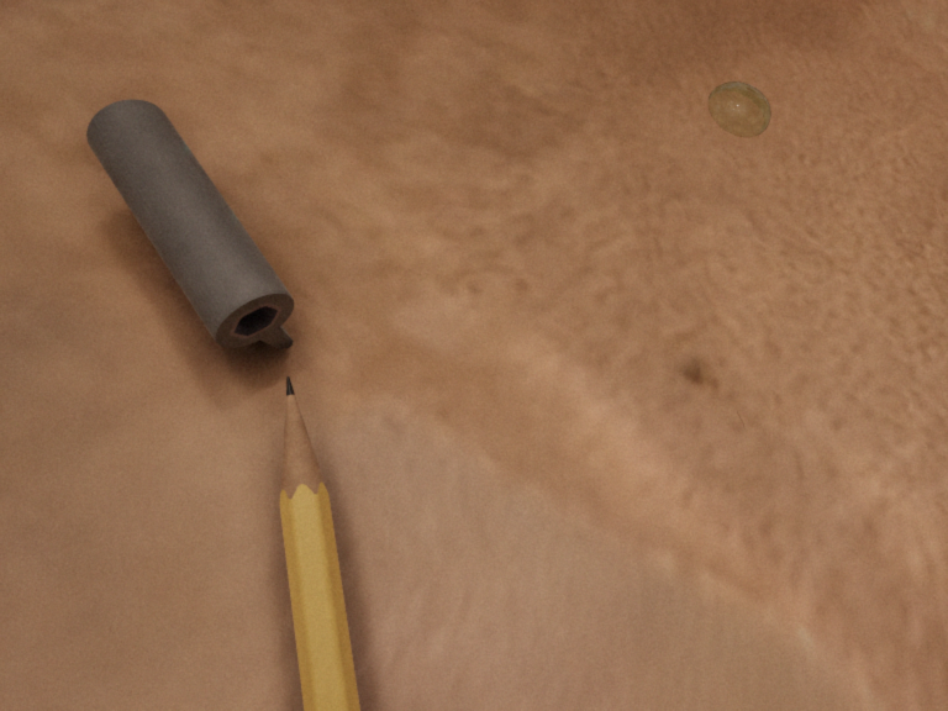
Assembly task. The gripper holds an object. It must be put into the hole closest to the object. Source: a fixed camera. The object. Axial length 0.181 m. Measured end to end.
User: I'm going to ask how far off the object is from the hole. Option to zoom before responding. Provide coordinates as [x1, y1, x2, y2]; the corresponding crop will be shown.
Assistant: [120, 220, 500, 600]
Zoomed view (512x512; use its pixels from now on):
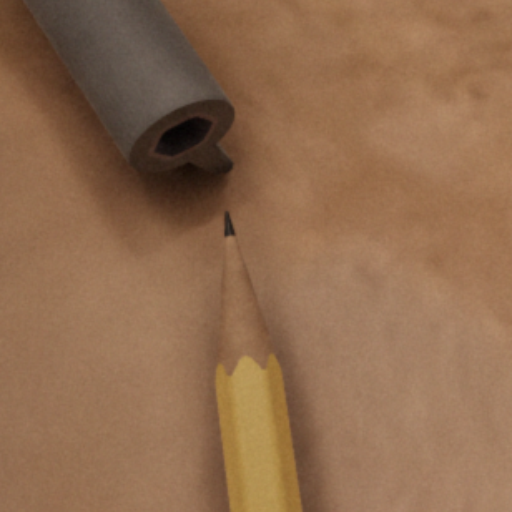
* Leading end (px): x=226, y=211
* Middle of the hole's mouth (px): x=183, y=136
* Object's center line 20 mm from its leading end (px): x=247, y=370
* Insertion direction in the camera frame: [-0.59, -0.78, 0.22]
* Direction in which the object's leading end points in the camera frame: [-0.22, -0.92, 0.31]
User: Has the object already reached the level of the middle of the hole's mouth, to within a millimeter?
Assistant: No
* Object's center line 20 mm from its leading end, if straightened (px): x=314, y=342
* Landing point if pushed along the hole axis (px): x=170, y=126
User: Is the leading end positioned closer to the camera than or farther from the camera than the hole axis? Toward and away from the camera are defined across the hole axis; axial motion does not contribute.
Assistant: Closer
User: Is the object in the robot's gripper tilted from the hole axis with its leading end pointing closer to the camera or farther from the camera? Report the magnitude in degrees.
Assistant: 1° farther
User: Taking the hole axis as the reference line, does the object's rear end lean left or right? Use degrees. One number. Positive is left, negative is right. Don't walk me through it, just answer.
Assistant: 24
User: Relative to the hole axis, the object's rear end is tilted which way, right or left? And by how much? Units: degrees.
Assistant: 24° left
